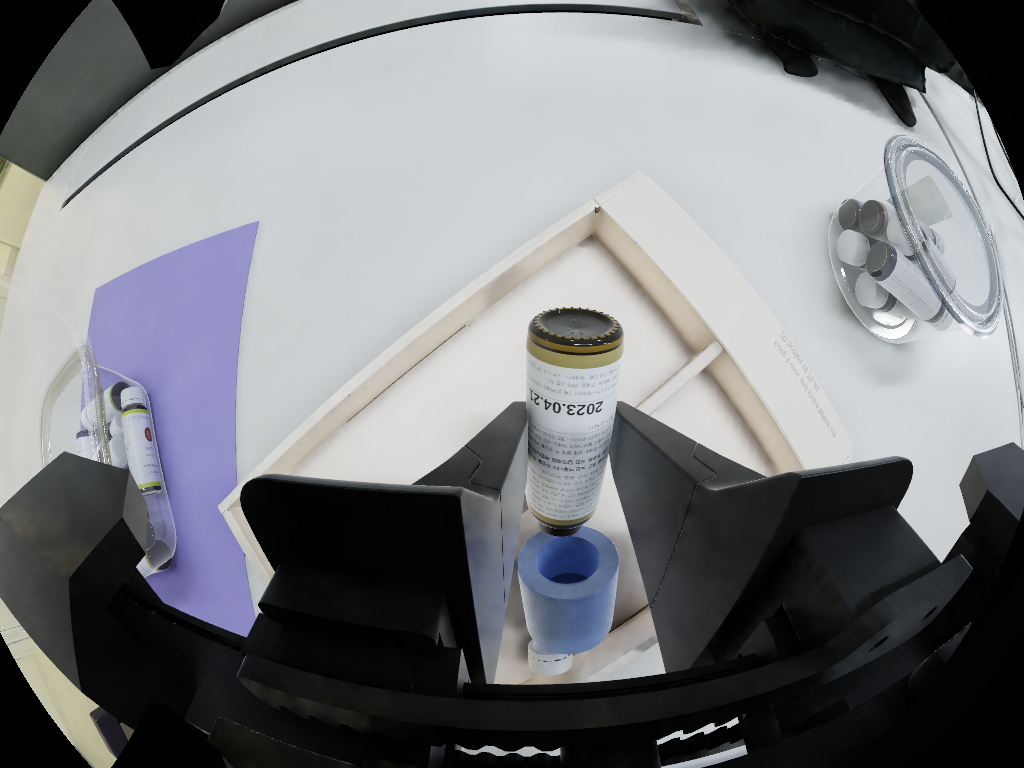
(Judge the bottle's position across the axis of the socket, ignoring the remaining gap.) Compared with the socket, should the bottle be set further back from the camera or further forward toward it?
Further back

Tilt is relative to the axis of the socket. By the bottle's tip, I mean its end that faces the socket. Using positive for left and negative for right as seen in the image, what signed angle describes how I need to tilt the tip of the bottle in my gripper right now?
-5.8°

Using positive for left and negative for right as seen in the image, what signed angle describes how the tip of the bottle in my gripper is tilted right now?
5.8°

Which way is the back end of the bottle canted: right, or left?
It's canted right.

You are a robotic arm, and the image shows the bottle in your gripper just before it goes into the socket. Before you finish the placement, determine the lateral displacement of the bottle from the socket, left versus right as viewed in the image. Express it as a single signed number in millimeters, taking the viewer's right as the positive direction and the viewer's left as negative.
-2.0 mm

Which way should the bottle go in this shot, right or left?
It should go right.

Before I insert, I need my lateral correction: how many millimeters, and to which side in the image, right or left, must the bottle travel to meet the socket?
2.0 mm, right

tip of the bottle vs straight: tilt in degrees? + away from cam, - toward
+7.6°
